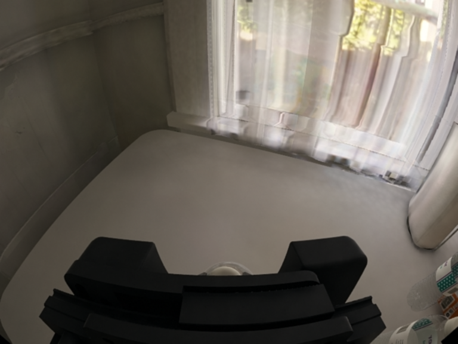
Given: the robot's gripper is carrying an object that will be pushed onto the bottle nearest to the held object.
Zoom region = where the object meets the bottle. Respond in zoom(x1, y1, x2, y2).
zoom(170, 240, 270, 340)
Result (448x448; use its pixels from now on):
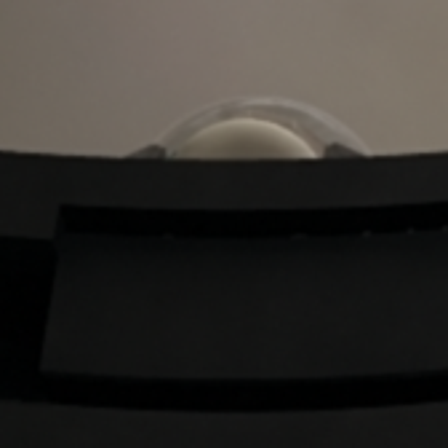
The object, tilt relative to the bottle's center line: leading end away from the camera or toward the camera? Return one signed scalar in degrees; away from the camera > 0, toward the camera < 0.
+23
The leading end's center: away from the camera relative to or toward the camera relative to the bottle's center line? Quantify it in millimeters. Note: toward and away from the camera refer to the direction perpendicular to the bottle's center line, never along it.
toward, 9.6 mm
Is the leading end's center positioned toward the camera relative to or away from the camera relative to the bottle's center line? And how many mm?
toward, 9.6 mm
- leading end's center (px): (245, 198)
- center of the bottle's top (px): (258, 163)
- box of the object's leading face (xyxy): [162, 119, 327, 276]
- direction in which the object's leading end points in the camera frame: [-0.02, 0.44, 0.90]
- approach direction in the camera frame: [-0.01, 0.75, 0.66]
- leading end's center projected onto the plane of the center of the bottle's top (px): (245, 212)
